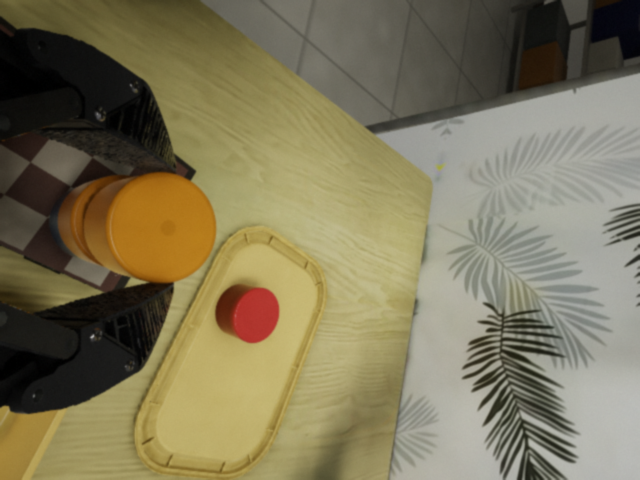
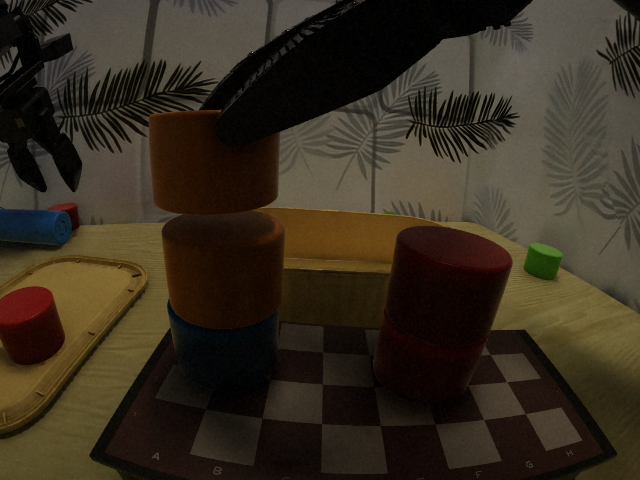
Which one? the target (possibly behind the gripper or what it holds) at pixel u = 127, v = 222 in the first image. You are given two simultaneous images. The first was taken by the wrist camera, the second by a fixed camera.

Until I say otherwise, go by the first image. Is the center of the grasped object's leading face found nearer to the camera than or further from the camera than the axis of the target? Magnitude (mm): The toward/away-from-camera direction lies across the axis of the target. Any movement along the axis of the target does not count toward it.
Further, 2.6 mm
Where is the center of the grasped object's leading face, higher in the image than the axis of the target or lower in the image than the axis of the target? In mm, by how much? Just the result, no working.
Lower, 2.6 mm
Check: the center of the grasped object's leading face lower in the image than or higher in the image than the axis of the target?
Lower
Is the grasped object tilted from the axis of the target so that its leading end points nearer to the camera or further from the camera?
Nearer
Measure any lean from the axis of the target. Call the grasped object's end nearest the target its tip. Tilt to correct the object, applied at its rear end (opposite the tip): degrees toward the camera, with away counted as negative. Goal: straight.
1.5°
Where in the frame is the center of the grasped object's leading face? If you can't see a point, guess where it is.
(138, 227)
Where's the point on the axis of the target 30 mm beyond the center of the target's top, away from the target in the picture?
(146, 222)
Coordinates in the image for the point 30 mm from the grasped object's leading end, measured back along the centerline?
(162, 228)
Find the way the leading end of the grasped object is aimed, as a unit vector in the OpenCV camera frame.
[-0.72, -0.03, 0.69]
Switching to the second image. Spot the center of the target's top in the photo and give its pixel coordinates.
(223, 223)
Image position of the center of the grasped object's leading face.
(215, 198)
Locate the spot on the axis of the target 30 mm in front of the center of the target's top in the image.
(223, 154)
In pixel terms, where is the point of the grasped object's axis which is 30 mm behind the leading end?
(214, 127)
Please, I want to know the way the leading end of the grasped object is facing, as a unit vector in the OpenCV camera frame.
[-0.06, 0.93, 0.36]
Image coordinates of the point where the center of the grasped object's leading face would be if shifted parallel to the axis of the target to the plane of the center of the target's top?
(216, 222)
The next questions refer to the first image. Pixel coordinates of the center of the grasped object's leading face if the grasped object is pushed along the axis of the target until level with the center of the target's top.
(132, 227)
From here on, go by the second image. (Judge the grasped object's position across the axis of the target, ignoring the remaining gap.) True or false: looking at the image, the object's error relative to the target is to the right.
False
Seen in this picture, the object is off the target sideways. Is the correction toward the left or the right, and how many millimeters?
Toward the right, 3.1 mm
